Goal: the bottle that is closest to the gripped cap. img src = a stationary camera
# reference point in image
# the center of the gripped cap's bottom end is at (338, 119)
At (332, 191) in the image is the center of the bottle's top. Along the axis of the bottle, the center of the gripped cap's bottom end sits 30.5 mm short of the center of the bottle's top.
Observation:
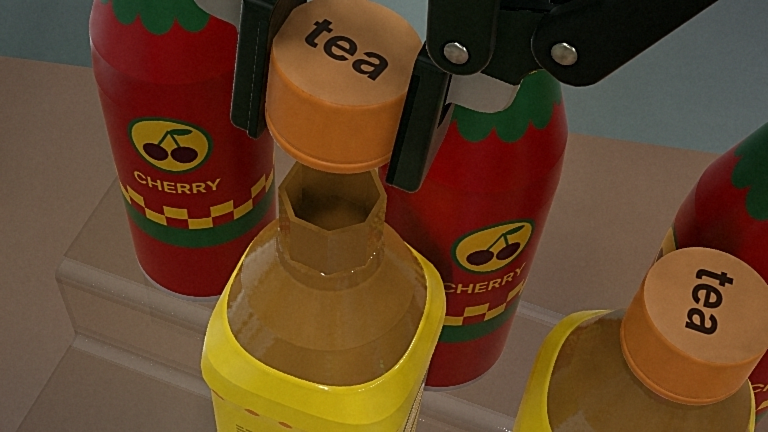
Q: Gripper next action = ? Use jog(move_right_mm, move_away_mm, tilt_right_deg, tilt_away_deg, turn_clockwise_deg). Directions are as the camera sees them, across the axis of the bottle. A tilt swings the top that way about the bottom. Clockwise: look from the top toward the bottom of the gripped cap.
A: jog(-0.6, 3.7, -4, -1, 0)

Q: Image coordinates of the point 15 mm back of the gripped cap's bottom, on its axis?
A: (346, 69)

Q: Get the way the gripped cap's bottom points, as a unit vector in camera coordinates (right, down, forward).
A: [-0.14, 0.59, 0.79]

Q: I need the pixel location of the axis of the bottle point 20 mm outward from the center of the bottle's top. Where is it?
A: (334, 137)

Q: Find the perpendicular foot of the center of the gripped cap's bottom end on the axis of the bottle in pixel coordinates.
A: (336, 106)

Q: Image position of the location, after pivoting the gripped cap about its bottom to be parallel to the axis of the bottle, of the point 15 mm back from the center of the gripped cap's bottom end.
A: (340, 69)

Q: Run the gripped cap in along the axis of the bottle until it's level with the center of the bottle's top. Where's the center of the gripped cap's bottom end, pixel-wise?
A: (334, 204)
